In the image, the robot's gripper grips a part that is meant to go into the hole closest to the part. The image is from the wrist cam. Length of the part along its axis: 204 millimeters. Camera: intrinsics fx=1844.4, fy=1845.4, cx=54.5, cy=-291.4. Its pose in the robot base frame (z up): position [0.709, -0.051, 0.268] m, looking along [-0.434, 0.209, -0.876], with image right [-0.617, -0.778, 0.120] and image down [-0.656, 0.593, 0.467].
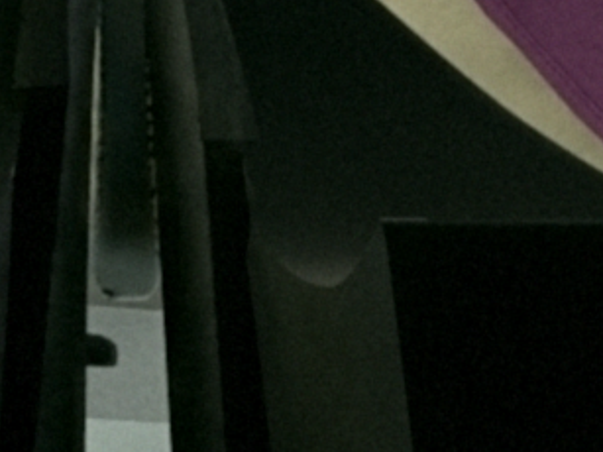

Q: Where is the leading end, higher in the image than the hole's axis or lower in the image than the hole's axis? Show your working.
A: Leading end at (126, 296), hole at (76, 348)
Gap along the axis ≈ 13.8 mm
Pushed straight in, it lands at (97, 326)
Its miss has a component of 23.9 px up in the image
Scale that way ≈ 7.34 px/mm
Offset = 23.9 / 7.34 = 3.3 mm
Answer: higher
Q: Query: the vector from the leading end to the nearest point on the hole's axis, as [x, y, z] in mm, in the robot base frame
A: [1.4, 3.0, 2.9]
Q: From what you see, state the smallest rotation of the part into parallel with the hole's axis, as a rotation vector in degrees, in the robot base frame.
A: [5, -6, -15]
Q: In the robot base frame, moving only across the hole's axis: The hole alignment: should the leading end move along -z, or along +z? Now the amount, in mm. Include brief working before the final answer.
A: Move right ≈ -3.0 mm, along [-0.79, -0.61, 0.00]
Move down in the image ≈ 3.2 mm, along [-0.29, 0.37, 0.88]
z: -3.0 × 0.0 + 3.2 × 0.88 = 2.8 mm
Answer: 2.8 mm +z
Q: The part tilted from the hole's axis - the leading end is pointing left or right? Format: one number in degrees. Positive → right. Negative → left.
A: 17
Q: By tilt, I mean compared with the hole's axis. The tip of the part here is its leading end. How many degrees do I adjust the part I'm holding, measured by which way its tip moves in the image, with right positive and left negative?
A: -17°
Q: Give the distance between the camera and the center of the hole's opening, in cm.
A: 26.9 cm
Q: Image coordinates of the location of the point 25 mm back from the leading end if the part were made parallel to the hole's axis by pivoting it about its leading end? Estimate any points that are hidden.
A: (187, 235)
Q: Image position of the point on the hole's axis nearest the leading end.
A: (105, 319)
